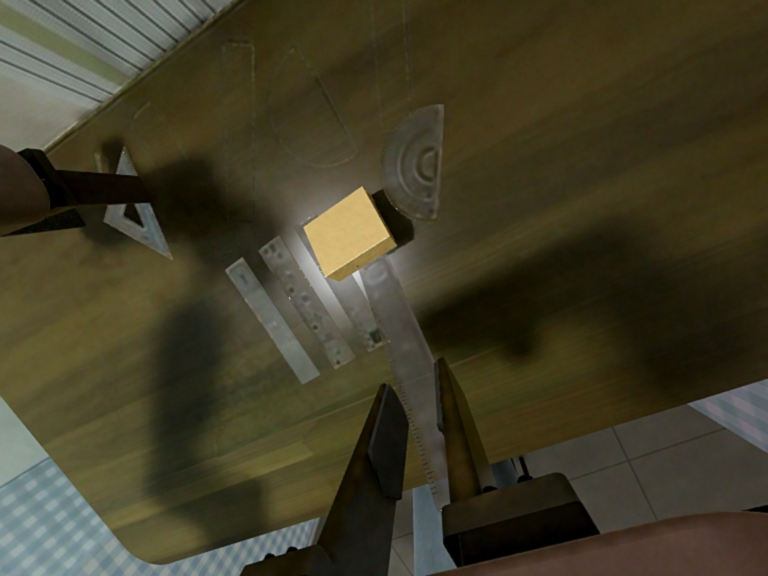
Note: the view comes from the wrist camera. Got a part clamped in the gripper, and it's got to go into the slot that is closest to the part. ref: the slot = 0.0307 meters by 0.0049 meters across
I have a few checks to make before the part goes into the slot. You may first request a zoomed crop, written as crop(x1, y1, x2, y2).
crop(270, 220, 450, 400)
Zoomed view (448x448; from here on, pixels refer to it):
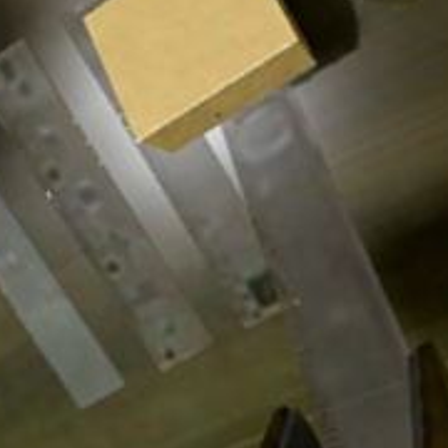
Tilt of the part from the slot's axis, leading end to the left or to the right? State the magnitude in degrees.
Right, 4 deg
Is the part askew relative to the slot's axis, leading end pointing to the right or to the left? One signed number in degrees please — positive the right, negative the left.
4
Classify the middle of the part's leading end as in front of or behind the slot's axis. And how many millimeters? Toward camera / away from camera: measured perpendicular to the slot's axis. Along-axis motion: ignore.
0 mm
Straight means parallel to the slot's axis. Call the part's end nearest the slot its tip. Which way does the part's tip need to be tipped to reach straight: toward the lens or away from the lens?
Toward the lens, by 19°.
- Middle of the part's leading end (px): (255, 103)
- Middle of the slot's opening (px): (255, 93)
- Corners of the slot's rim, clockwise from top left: (214, 114), (291, 66), (296, 71), (220, 118)
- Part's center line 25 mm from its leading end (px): (276, 159)
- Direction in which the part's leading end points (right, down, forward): [-0.29, -0.75, 0.59]
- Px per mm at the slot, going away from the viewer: 1.2
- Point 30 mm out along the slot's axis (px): (294, 169)
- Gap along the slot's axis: 3 mm
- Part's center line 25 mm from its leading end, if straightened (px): (287, 167)
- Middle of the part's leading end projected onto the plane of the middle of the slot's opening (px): (250, 95)
